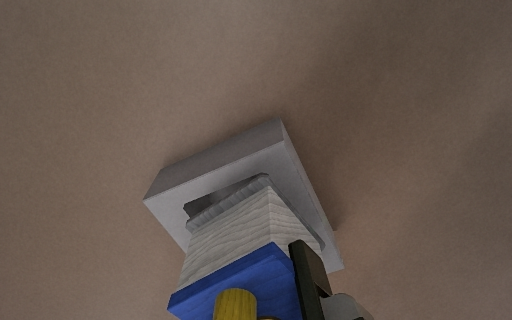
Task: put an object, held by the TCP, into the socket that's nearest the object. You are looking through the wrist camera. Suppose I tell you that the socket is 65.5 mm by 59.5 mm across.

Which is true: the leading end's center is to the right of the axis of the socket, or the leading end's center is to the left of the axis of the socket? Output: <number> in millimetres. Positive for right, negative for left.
6.8
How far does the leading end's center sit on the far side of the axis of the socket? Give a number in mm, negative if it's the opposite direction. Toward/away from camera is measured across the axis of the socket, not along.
-9.1
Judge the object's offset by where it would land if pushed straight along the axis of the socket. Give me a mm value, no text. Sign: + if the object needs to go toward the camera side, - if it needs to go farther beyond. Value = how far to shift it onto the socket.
-9.1
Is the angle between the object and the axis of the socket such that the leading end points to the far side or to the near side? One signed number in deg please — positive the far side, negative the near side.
0
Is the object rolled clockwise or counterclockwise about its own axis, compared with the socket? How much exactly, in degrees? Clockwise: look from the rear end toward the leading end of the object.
11° counterclockwise
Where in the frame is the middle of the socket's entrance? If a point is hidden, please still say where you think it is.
(246, 225)
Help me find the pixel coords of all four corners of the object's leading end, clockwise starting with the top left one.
(183, 221), (265, 171), (326, 244), (250, 281)
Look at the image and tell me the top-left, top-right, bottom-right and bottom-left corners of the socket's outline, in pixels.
(180, 205), (266, 170), (306, 244), (229, 270)
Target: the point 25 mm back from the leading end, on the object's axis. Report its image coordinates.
(256, 267)
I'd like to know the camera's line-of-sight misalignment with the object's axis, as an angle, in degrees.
43
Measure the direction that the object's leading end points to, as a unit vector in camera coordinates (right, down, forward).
[0.01, -0.48, 0.87]
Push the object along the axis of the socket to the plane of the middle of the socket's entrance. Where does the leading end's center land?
(256, 215)
